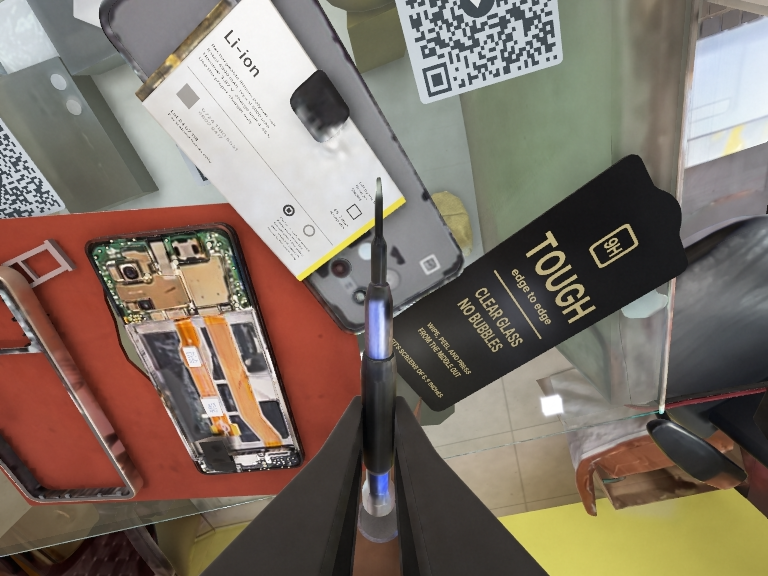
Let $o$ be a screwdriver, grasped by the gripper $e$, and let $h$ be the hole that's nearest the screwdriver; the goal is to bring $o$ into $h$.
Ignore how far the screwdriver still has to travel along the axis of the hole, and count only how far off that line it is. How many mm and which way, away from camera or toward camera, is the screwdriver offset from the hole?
1.8 mm toward the camera.
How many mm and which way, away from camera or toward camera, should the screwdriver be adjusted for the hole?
1.8 mm away from the camera.
